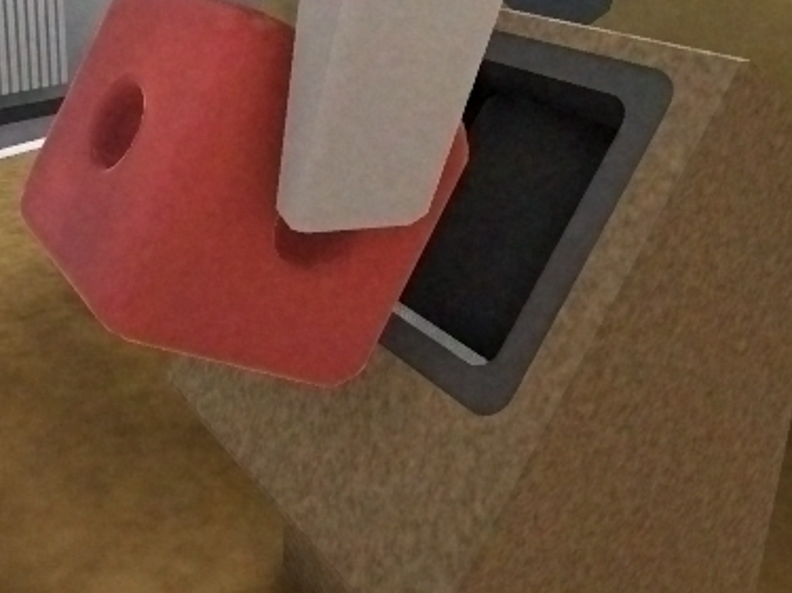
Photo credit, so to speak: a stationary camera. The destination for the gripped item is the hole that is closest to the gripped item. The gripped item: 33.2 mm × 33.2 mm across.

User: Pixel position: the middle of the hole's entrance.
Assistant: (456, 188)
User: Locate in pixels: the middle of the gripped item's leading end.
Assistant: (340, 214)
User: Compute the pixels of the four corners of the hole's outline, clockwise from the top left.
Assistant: (432, 44), (634, 100), (486, 375), (314, 258)
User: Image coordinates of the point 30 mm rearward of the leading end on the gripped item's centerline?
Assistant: (139, 134)
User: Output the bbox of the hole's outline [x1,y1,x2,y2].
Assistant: [314, 44, 634, 375]
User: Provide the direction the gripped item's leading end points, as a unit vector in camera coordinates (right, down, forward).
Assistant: [0.74, 0.34, 0.59]
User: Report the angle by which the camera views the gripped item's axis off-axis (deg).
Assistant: 49°
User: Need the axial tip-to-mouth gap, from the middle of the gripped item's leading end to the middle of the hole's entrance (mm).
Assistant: 16 mm
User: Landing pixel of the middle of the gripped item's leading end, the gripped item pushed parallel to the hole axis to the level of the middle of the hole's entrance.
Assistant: (420, 257)
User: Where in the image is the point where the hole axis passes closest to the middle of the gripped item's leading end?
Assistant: (379, 140)
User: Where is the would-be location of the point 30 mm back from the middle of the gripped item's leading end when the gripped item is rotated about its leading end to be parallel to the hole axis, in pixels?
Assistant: (149, 112)
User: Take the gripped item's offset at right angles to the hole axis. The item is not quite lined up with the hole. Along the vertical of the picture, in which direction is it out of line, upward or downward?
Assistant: Downward
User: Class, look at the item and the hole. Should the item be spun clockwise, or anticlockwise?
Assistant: anticlockwise
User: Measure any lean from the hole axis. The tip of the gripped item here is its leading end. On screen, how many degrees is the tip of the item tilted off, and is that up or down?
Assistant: 5°, up
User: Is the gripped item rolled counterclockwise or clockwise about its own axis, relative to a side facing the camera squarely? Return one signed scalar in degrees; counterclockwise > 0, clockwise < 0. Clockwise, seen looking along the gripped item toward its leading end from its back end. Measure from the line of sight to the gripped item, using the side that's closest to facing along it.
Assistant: -7
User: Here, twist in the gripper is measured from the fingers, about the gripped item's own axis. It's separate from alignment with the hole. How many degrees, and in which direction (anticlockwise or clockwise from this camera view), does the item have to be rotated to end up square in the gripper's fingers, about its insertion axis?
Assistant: 2°, anticlockwise
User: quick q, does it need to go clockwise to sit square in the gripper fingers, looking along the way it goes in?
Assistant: no
